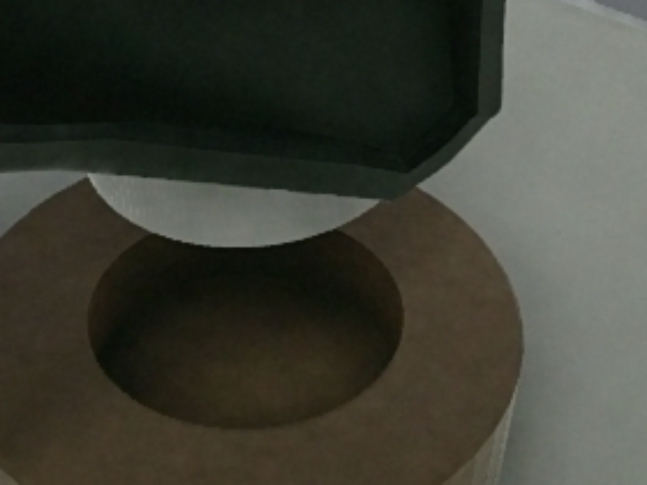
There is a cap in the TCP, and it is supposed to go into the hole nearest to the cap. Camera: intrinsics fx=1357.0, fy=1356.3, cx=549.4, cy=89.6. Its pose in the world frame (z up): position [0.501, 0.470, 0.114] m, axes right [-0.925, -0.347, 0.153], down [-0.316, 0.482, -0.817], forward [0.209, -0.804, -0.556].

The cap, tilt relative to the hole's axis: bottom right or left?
right
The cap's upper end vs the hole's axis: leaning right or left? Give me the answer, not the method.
left
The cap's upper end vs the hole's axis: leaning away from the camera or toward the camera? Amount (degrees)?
4° toward
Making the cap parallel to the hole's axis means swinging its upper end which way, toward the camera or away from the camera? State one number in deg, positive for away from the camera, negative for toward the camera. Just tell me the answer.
4
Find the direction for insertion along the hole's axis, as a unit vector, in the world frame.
[0.00, 0.00, -1.00]
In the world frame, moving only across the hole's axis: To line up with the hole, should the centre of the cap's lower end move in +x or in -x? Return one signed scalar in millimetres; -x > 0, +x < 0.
0
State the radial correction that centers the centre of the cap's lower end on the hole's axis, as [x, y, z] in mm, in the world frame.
[-0.2, -0.1, 0.0]
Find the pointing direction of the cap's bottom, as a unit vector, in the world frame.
[-0.05, -0.11, -0.99]
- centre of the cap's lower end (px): (254, 129)
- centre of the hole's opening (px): (249, 310)
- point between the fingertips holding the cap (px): (239, 99)
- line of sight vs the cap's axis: 49°
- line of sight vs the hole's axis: 46°
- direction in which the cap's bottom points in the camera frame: [-0.07, 0.77, 0.63]
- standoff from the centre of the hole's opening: 23 mm
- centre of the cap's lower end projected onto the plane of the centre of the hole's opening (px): (247, 310)
